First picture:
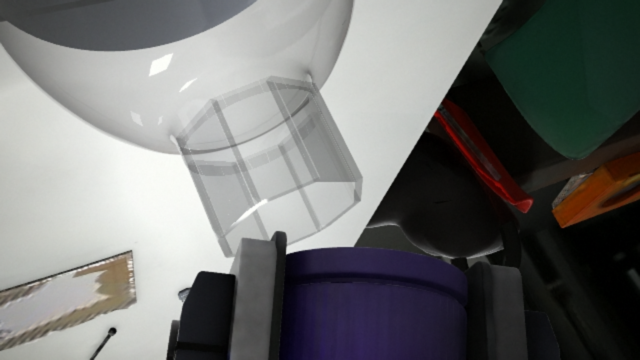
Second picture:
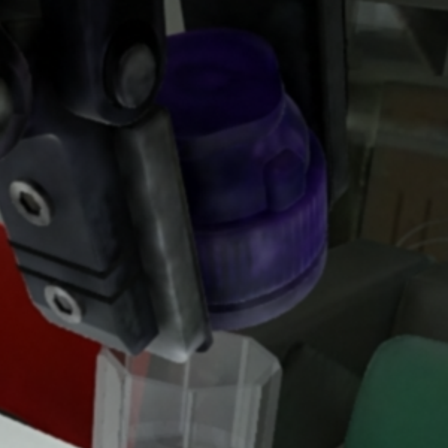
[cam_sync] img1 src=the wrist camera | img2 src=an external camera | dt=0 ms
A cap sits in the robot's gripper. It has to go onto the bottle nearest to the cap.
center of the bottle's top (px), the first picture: (293, 219)
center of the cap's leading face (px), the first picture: (365, 276)
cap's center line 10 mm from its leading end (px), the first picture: (362, 340)
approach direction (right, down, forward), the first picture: [-0.40, -0.84, 0.37]
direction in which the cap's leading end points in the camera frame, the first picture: [0.06, -0.92, 0.38]
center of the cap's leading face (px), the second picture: (214, 253)
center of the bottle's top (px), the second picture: (192, 355)
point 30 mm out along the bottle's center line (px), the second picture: (211, 145)
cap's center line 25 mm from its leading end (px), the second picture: (201, 103)
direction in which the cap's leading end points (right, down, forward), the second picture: [0.07, 0.63, 0.77]
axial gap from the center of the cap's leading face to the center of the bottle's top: 13.7 mm
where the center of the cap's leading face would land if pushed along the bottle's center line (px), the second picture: (206, 341)
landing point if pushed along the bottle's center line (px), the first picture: (329, 203)
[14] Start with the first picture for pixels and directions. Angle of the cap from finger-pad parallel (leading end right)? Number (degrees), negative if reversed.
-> 0
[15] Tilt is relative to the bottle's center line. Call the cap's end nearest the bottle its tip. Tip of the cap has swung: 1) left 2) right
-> 2
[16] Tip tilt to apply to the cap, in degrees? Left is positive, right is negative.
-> +27°
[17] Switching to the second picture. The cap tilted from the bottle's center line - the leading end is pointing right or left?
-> right
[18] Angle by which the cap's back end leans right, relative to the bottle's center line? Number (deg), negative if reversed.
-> -8
